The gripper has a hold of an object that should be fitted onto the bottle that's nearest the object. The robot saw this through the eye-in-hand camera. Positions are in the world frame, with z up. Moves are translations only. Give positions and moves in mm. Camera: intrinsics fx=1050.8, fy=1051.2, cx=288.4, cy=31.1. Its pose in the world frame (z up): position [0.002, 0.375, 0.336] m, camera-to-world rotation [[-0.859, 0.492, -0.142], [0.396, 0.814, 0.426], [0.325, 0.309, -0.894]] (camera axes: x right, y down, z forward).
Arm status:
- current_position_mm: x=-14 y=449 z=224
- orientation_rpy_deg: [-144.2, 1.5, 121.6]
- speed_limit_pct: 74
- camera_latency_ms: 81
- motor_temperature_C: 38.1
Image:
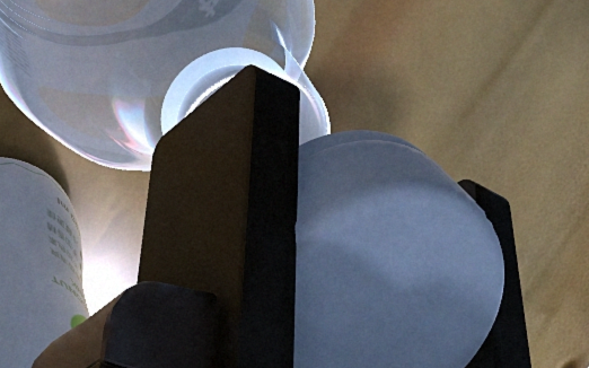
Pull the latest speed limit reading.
74%

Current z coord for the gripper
224

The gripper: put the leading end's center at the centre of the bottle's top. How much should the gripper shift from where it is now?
x=2 y=-2 z=-29

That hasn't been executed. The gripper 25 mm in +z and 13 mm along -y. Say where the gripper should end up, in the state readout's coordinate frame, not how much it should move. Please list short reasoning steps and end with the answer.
Now at x=-14 y=449 z=224
Move by x=0 y=-13 z=25
x: -14 + 0 = -14
y: 449 - 13 = 436
z: 224 + 25 = 249
=> x=-14 y=436 z=249
